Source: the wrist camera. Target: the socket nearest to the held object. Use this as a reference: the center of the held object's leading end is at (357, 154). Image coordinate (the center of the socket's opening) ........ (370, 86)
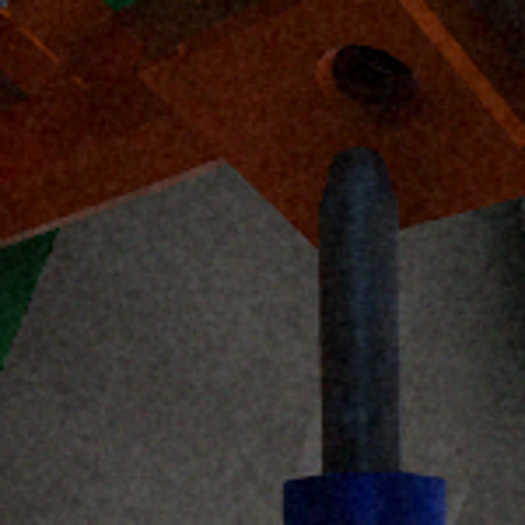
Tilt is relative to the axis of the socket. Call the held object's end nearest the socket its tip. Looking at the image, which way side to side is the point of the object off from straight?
Left

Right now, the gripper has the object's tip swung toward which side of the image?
Left

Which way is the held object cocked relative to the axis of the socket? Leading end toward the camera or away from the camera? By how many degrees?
Toward, 10 degrees

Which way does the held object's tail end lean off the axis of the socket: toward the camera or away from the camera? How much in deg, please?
Away, 10 degrees

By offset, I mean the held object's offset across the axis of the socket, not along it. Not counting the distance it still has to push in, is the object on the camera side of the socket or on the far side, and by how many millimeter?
On the far side, 3.6 mm.

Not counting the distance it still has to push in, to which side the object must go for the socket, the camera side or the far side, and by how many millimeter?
To the camera side, 3.6 mm.

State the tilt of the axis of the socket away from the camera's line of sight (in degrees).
54 degrees

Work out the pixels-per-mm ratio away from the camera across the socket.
9.1

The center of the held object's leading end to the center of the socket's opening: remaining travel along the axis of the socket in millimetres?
3.0 mm

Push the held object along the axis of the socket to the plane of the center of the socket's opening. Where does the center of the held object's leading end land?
(370, 121)

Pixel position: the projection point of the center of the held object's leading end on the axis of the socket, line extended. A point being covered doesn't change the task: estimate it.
(357, 121)
